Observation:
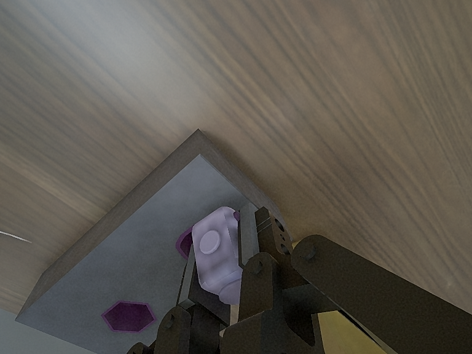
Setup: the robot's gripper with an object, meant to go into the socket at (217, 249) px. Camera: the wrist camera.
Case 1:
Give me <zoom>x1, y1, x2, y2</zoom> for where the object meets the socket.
<zoom>120, 60, 380, 320</zoom>
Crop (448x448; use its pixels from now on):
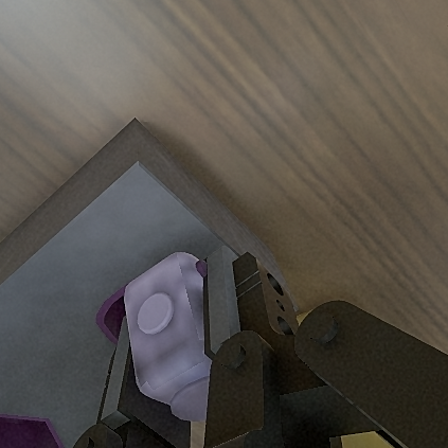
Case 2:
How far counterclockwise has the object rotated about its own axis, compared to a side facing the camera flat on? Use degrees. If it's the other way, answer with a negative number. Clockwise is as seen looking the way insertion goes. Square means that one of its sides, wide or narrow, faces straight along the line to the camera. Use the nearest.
+31
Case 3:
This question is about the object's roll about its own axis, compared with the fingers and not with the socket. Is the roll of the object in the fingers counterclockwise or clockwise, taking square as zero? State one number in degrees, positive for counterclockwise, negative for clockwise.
0
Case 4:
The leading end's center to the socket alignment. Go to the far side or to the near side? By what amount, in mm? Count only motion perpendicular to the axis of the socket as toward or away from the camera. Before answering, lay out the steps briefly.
Leading end at (185, 286), socket at (167, 325)
Gap along the axis ≈ 13.6 mm
Pushed straight in, it lands at (180, 258)
Its miss has a component of 64.5 px to the near side
Scale that way ≈ 2.48 px/mm
Offset = 64.5 / 2.48 = 26.0 mm
Final answer: far side, 26.0 mm
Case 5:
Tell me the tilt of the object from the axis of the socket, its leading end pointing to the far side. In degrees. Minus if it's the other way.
-13
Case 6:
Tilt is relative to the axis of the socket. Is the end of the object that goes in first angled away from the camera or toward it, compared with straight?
toward
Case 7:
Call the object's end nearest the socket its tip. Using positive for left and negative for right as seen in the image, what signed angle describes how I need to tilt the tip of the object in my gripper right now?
-3°
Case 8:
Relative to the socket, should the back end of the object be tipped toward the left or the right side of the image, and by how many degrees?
Toward the left side, 3 degrees
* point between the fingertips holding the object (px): (197, 316)
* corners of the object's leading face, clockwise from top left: (122, 283), (177, 243), (242, 288), (191, 322)
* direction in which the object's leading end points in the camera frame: [-0.21, -0.65, 0.73]
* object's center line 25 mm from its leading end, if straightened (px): (197, 352)
